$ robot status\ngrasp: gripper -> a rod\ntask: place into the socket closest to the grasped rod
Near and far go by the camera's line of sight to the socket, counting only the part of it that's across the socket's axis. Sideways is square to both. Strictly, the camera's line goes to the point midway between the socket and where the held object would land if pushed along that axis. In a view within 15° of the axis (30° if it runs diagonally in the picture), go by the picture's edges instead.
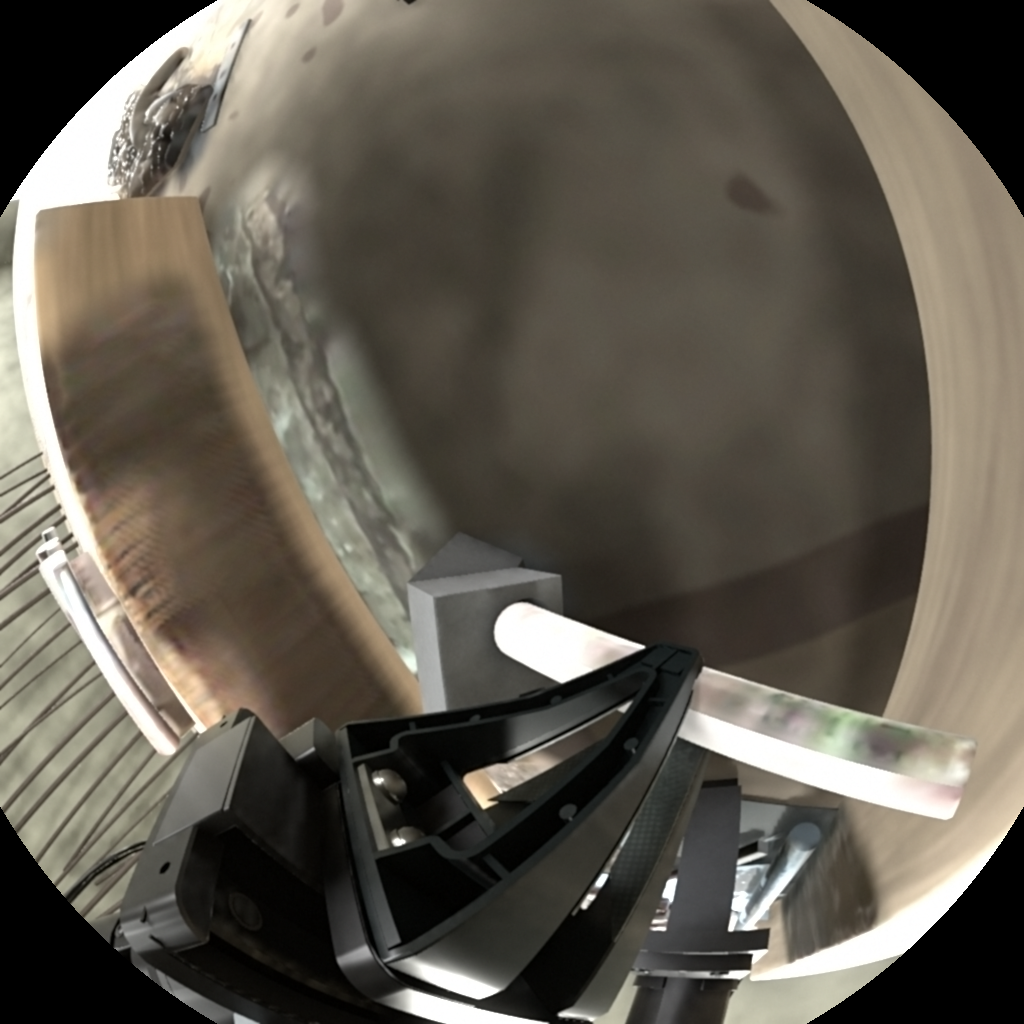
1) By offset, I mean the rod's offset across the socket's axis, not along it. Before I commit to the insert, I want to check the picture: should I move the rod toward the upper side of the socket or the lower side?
Move it toward the upper side in the picture.

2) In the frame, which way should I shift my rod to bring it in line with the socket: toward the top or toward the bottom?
top

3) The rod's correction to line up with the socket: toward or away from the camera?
Away

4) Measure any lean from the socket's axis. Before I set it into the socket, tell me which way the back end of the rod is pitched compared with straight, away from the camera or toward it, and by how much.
Toward the camera by 5°
